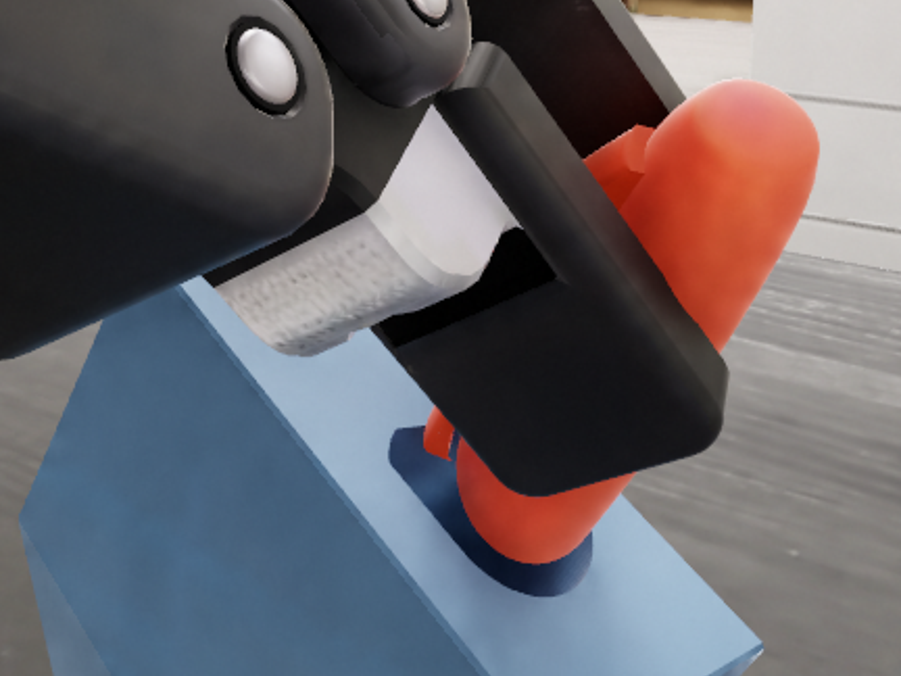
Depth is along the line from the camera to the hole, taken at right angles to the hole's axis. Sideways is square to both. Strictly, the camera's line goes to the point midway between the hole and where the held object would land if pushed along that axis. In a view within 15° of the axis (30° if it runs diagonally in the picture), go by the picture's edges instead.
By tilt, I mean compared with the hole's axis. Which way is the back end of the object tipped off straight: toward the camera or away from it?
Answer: The back end is tipped toward the camera.
